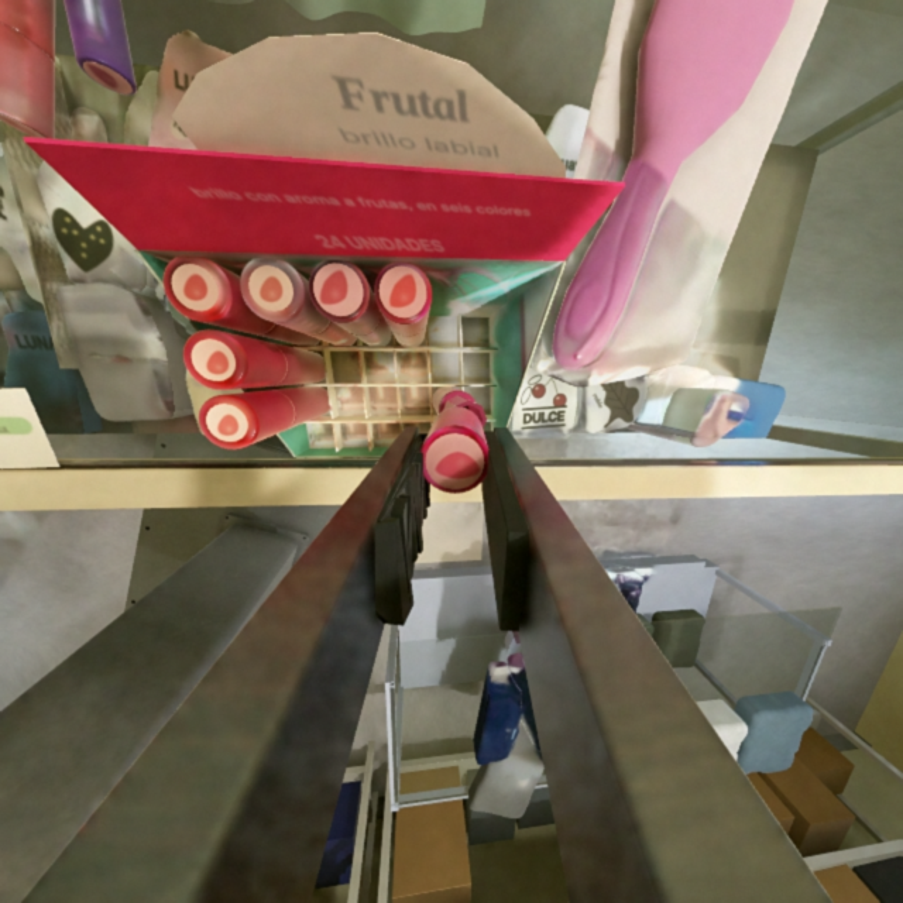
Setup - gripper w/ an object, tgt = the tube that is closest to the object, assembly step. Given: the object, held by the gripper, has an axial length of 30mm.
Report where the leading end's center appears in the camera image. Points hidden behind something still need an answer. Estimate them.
(456, 432)
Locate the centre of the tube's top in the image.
(468, 419)
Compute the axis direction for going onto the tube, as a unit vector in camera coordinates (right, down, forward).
[-0.11, -0.25, 0.96]
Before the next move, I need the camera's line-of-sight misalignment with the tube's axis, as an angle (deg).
12.6
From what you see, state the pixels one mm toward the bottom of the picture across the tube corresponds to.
2.9
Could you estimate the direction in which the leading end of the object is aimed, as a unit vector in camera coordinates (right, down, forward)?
[0.03, -0.29, 0.96]
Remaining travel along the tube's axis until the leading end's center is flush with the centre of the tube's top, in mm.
Hard to tell from nearly end-on: roughly 0 to 7 mm. A side view would help.
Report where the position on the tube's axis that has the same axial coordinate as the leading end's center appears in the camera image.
(470, 421)
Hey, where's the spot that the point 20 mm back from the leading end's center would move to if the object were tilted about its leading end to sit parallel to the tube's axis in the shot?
(466, 446)
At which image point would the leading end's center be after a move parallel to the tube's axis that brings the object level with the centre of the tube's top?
(455, 430)
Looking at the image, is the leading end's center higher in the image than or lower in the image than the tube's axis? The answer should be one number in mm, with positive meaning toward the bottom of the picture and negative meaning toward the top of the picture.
+3.6
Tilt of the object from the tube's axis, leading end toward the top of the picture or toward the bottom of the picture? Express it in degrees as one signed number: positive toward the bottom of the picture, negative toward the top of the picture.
-2.9
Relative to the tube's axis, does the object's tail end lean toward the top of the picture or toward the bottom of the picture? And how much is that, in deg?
2.9° down
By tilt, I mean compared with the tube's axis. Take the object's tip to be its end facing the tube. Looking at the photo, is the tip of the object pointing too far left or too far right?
It's pointing too far right.
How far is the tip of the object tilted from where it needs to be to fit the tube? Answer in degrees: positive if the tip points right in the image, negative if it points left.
+8.3°
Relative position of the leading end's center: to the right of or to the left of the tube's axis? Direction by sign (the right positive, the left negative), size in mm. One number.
-4.6
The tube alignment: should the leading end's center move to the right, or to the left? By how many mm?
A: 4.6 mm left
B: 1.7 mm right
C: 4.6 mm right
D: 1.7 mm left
C
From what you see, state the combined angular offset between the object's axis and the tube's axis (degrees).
8.8
